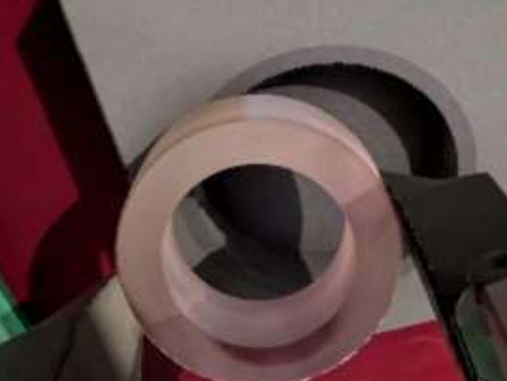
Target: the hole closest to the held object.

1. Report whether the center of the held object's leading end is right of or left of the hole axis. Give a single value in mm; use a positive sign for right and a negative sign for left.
-12.3
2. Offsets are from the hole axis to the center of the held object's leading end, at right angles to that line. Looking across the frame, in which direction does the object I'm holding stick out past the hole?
To the left.
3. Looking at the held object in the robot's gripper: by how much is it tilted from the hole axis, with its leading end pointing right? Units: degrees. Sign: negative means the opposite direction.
+1
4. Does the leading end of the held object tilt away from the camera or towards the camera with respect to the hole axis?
away
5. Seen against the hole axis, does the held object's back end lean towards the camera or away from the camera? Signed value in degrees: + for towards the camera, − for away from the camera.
+17
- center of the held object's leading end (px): (258, 219)
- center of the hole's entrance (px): (326, 181)
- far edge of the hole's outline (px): (340, 283)
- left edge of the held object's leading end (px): (132, 238)
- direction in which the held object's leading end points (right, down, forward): [0.03, -0.20, 0.98]
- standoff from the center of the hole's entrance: 9.5 mm
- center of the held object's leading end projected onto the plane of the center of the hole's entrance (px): (255, 187)
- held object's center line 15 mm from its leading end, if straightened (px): (264, 278)
